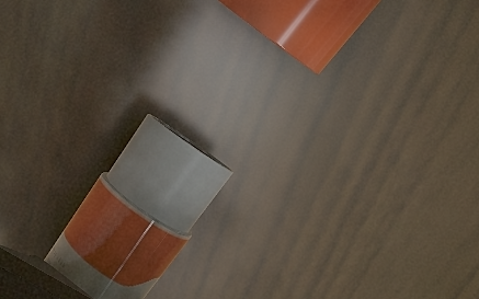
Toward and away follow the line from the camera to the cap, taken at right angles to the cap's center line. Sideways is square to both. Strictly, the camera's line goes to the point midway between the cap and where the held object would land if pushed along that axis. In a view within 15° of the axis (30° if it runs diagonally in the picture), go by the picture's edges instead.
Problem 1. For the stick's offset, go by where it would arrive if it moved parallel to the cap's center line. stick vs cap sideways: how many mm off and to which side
1.7 mm, right

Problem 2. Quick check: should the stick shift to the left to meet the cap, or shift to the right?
It should shift to the left.

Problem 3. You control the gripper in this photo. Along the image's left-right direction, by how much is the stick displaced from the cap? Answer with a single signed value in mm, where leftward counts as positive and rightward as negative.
-1.7 mm

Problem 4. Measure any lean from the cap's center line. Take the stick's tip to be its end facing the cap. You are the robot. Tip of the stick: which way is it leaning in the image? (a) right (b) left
b

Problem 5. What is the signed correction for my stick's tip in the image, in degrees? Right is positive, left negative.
3°

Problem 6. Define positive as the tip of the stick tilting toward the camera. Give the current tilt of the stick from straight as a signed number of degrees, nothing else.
-10
